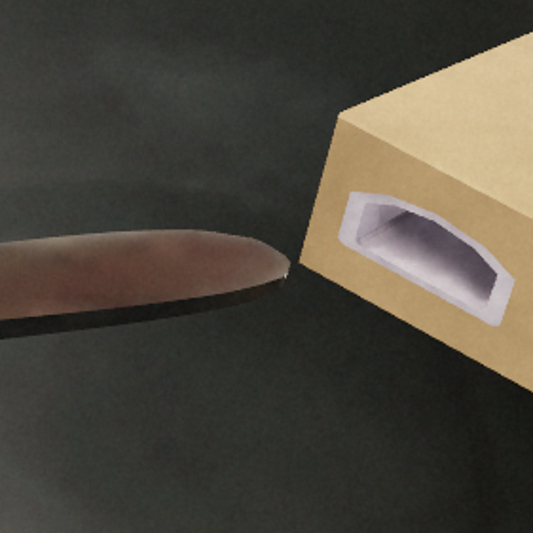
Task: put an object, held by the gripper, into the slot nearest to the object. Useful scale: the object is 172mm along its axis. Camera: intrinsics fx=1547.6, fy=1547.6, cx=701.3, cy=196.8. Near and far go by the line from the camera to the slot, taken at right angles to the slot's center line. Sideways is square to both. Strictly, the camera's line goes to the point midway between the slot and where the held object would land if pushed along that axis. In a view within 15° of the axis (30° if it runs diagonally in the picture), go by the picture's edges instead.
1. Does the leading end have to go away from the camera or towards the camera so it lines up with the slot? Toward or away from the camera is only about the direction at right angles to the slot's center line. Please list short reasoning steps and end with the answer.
Leading end at (266, 255), slot at (427, 250)
Gap along the axis ≈ 10.4 mm
Pushed straight in, it lands at (332, 220)
Its miss has a component of 67.0 px away from the camera
Scale that way ≈ 8.44 px/mm
Offset = 67.0 / 8.44 = 7.9 mm
Final answer: towards
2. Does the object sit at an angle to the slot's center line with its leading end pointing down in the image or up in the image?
down
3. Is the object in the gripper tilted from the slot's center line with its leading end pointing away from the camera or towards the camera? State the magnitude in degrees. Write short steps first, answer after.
Leading end at (266, 255)
20 mm back along its center line: (133, 268)
If it were straight, that would be at (110, 336)
The difference has a component of 45.3 px towards the camera
At about 9.31 px/mm, that's 45.3 / 9.31 = 4.9 mm
Its rear end leans asin(4.9 / 20) = 14° that way, so its leading end points away from the camera
Final answer: 14° away
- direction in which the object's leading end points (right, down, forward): [0.24, -0.02, 0.97]
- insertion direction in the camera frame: [0.36, -0.29, 0.89]
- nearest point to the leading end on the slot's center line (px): (365, 287)
